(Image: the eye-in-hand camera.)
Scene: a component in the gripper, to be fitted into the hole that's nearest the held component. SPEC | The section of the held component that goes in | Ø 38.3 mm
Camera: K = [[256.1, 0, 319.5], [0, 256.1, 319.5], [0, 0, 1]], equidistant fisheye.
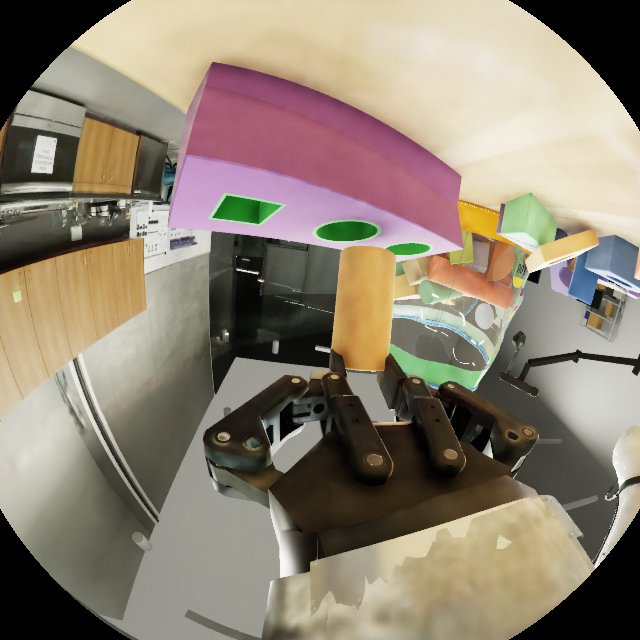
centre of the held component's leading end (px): (368, 254)
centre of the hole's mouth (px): (346, 232)
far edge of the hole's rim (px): (348, 241)
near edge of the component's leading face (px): (369, 245)
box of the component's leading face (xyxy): [340, 244, 396, 262]
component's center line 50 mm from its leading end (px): (362, 328)
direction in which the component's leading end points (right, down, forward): [0.09, -1.00, 0.03]
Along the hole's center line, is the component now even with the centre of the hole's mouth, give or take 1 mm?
no
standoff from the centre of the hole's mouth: 14.0 mm
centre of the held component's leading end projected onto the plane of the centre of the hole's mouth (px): (367, 235)
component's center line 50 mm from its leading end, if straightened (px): (371, 328)
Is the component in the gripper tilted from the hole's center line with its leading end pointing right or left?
right
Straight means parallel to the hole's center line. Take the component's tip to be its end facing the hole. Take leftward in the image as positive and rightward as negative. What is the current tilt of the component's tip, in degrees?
-7°
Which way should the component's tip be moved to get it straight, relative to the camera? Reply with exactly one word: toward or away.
toward
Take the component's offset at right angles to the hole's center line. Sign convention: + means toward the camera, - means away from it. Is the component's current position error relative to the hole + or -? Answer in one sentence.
The error is -.
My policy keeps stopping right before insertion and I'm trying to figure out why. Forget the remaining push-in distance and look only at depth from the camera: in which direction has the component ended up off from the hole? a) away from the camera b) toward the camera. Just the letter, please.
a
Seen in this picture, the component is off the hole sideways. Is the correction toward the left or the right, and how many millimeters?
Toward the left, 13.5 mm
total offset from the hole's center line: 15.5 mm
